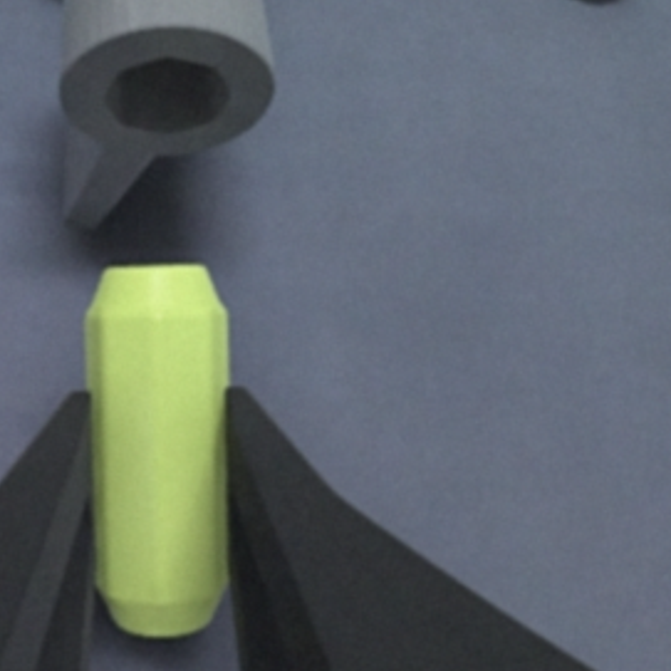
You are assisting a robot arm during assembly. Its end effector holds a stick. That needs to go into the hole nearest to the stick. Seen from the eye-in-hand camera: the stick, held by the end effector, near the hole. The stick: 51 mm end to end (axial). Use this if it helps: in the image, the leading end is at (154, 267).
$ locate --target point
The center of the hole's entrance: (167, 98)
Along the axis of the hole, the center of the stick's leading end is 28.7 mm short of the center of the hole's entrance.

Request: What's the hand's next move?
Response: Swing the stick's tail end 23.1° closer to the camera, pivoting on its leading end. Move the stick 3 mm right. Then push it straight in.
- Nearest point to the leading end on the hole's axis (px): (176, 266)
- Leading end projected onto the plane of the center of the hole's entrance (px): (148, 98)
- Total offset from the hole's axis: 3 mm
